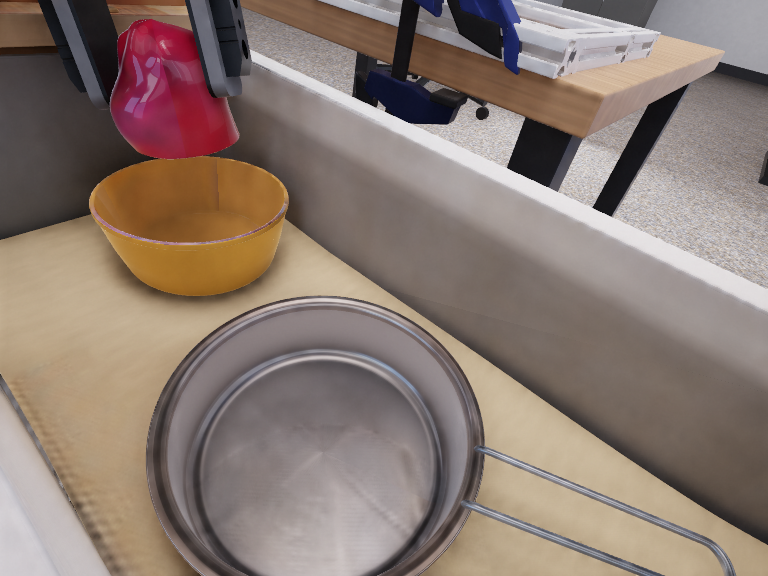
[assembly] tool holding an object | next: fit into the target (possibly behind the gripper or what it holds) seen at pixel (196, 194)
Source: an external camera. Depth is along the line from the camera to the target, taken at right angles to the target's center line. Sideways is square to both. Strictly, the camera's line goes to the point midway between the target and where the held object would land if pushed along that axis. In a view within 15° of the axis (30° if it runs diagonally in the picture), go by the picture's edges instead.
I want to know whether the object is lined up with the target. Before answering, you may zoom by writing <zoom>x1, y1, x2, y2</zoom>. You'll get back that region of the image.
<zoom>70, 0, 410, 340</zoom>
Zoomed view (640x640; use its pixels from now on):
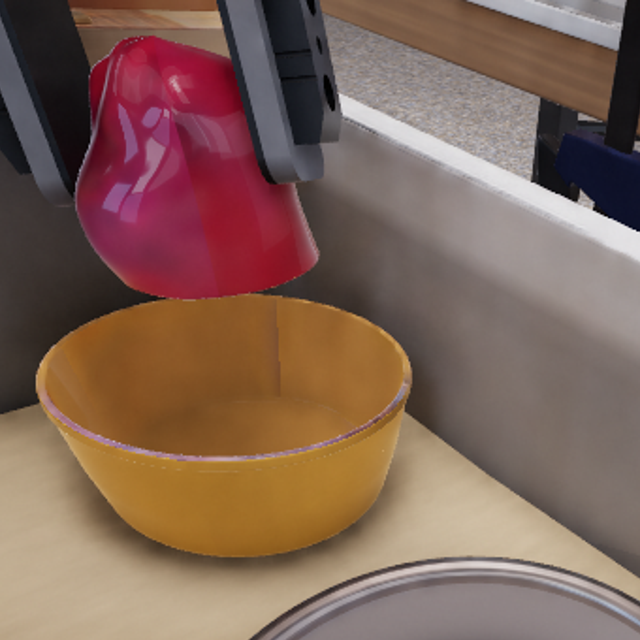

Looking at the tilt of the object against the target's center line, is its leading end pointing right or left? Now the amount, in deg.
right, 5 degrees

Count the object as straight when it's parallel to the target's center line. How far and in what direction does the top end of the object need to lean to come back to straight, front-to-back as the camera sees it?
3° toward the camera

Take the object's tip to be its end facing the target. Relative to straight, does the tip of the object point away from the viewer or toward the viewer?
toward

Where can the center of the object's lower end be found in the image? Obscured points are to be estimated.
[218, 262]

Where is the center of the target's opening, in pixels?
[237, 366]

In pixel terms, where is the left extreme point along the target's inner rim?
[46, 373]

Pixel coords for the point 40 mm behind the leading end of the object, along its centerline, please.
[166, 51]

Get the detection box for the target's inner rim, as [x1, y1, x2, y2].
[47, 296, 402, 458]

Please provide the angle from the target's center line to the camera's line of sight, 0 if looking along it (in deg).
61 degrees

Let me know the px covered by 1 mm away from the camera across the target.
2.1

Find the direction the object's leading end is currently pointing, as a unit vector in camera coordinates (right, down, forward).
[-0.06, 0.77, 0.64]

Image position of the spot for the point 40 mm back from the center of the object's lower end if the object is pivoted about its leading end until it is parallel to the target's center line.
[188, 55]

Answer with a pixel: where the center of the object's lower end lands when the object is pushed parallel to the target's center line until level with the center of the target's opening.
[233, 367]
